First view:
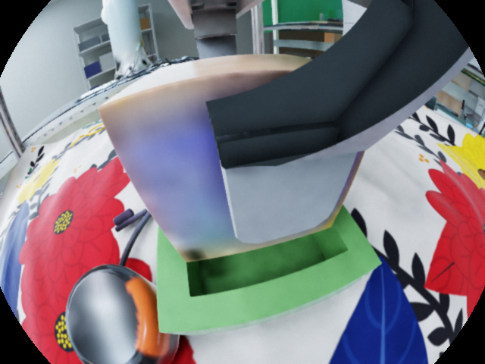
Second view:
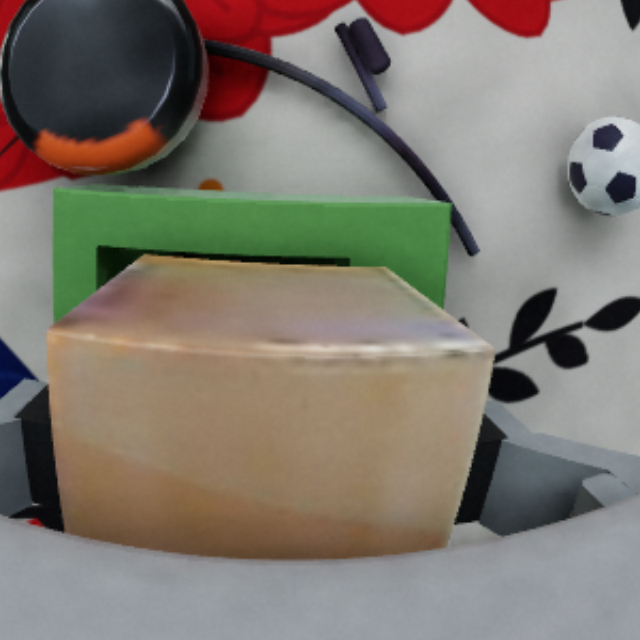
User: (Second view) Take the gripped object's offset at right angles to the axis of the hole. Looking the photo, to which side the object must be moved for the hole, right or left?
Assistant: Left
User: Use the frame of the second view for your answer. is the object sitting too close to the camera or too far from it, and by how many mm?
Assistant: too close to the camera, 1.1 mm
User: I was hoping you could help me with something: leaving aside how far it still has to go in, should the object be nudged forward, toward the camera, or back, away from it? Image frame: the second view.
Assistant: back
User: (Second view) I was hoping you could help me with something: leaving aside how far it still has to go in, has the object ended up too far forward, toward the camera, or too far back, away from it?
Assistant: forward
